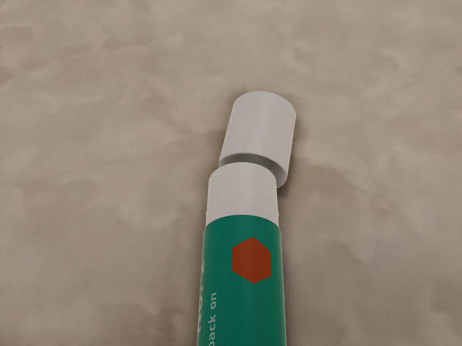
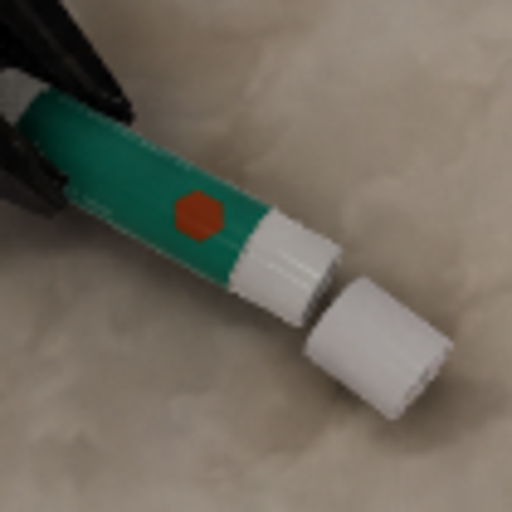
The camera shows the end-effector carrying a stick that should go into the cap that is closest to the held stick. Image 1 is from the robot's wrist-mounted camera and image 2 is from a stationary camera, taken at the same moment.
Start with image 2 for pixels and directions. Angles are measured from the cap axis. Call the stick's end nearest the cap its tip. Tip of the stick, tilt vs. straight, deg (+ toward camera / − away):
-8°
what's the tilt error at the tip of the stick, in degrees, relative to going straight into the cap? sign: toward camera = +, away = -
-8°
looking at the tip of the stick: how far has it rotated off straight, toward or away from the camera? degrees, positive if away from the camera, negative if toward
+8°
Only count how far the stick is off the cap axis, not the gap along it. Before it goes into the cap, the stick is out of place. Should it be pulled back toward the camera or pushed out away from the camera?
Pushed out
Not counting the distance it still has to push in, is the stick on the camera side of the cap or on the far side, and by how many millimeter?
On the camera side, 2.4 mm.
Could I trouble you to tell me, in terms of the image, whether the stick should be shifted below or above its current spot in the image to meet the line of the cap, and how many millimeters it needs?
Below, 2.7 mm
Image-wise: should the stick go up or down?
Down
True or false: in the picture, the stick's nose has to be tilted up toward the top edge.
False
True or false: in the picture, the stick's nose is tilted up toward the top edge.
True
